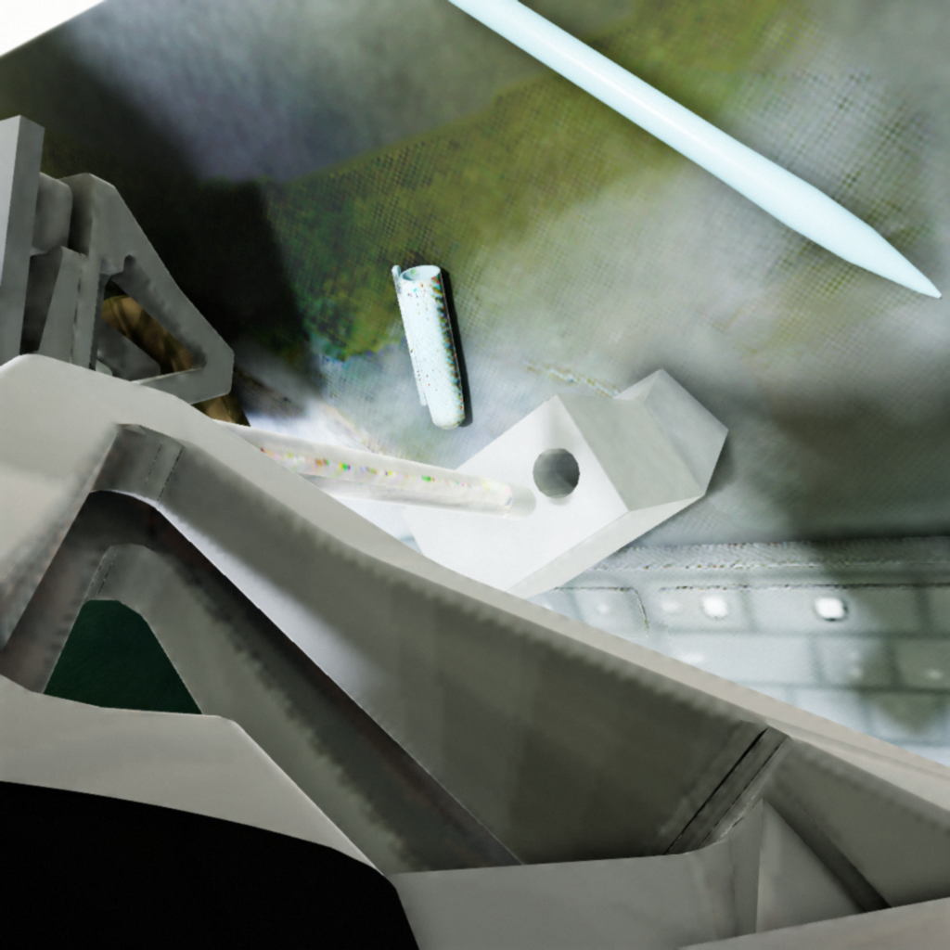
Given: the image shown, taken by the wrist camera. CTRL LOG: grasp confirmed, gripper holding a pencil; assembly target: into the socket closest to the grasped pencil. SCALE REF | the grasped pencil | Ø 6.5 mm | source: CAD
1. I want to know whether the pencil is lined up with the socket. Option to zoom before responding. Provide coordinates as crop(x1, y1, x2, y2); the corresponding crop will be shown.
crop(420, 350, 640, 570)
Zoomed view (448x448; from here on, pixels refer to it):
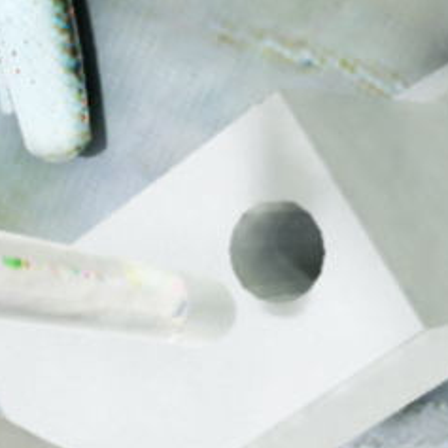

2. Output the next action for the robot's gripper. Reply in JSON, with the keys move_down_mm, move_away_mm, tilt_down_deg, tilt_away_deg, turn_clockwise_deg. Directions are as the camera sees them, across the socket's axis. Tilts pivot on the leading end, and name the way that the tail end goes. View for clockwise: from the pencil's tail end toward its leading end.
{"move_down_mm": -5.1, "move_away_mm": 0.7, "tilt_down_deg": 8, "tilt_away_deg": 3, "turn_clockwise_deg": 0}
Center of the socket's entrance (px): [276, 251]
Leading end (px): [214, 312]
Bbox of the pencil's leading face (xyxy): [187, 282, 242, 342]
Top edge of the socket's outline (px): [269, 198]
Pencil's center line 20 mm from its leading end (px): [112, 295]
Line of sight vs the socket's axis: 24.3°
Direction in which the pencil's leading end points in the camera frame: [0.46, 0.10, 0.88]
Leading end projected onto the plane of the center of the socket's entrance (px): [288, 301]
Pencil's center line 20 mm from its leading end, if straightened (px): [106, 329]
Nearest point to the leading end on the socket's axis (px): [201, 257]
